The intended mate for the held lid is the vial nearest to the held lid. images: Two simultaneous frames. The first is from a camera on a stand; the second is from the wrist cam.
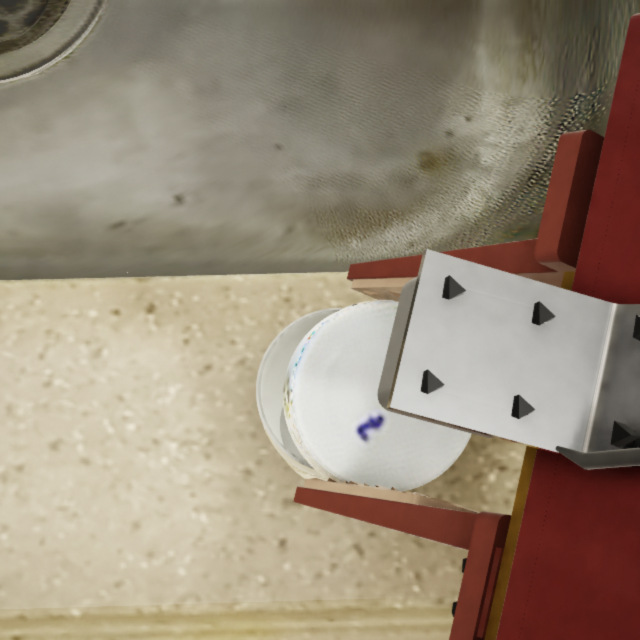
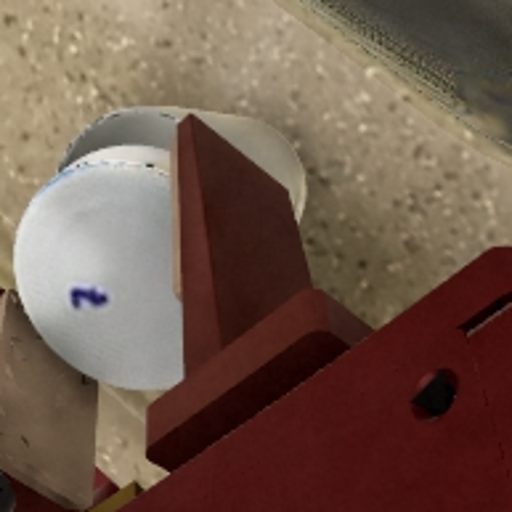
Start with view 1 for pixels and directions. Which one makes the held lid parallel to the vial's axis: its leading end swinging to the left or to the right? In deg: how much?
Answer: 12° right
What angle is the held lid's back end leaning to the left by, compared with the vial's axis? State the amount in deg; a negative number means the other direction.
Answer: -12
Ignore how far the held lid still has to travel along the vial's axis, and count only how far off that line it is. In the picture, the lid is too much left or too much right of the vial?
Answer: Too much right
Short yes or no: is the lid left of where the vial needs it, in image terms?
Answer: No
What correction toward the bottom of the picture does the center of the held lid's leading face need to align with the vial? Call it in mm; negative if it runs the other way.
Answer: -3.6
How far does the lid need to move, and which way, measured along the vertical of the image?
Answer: 3.6 mm toward the top
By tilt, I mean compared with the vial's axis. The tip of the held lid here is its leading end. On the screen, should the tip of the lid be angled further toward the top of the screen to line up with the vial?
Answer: No
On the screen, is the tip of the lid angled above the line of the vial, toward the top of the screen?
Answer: Yes
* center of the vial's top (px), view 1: (340,389)
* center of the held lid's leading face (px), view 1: (376,398)
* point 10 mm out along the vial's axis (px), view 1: (340,380)
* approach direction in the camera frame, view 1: [0.01, 0.23, 0.97]
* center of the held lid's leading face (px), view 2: (143,260)
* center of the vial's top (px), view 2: (140,212)
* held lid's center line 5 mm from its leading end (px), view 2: (134,271)
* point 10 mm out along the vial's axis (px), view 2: (115,218)
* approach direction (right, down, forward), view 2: [0.41, -0.11, 0.91]
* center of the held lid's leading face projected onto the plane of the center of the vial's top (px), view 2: (161,254)
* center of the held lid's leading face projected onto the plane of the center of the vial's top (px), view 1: (375,404)
